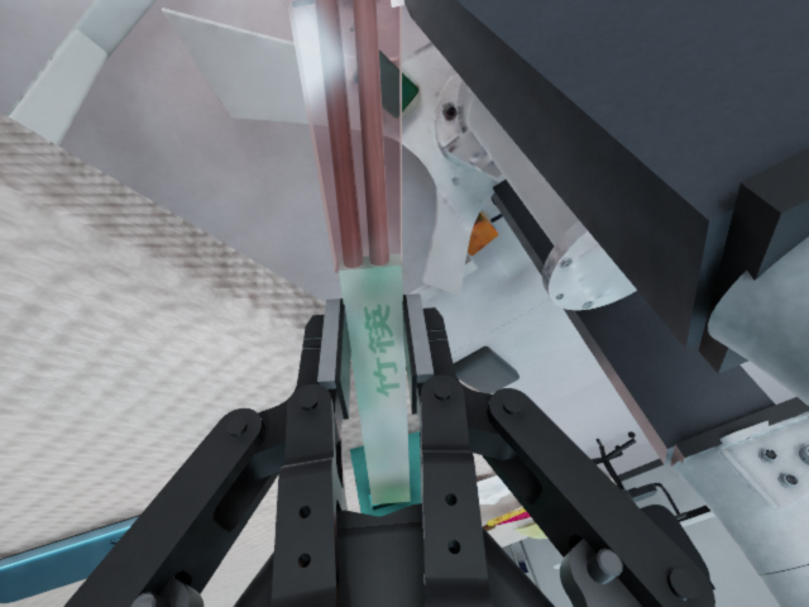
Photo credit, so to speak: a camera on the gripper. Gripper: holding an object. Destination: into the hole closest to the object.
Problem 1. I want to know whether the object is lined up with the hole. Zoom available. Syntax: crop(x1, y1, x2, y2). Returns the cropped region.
crop(330, 420, 460, 550)
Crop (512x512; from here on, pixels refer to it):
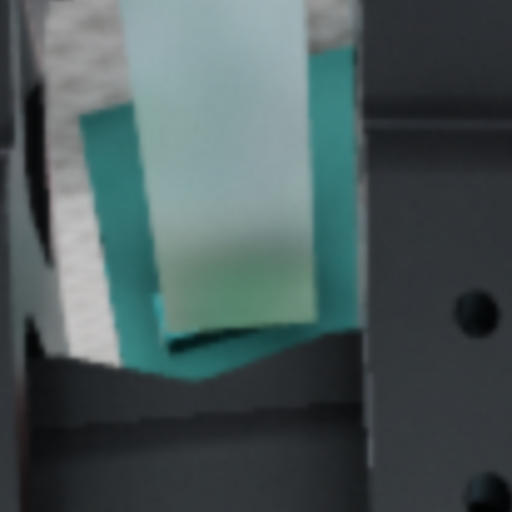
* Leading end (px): (240, 301)
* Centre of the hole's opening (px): (233, 305)
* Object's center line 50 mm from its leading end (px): (222, 103)
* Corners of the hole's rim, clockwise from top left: (152, 295), (298, 255), (313, 315), (164, 357)
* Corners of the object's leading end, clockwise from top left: (166, 281), (311, 268), (316, 321), (166, 334)

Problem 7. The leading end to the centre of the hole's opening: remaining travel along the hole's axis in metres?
Can't tell exactly when looking along the axis: roughly 0.0000 to 0.0190 m. A look from the side would settle it.
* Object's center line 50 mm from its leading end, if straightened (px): (228, 194)
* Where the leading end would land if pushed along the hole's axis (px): (240, 306)

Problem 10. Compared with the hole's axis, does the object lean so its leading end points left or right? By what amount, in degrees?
Right, 1°

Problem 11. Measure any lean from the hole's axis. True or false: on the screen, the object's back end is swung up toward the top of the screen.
True

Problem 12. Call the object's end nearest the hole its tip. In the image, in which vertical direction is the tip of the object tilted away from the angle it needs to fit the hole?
Down

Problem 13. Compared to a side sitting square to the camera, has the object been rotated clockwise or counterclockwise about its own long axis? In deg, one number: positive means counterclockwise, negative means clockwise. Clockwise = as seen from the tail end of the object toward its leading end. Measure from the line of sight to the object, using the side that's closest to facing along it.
-2

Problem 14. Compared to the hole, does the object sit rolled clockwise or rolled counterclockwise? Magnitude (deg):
Clockwise, 10°

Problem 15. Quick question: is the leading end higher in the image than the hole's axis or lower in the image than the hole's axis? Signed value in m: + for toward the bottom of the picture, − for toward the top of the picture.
0.0001
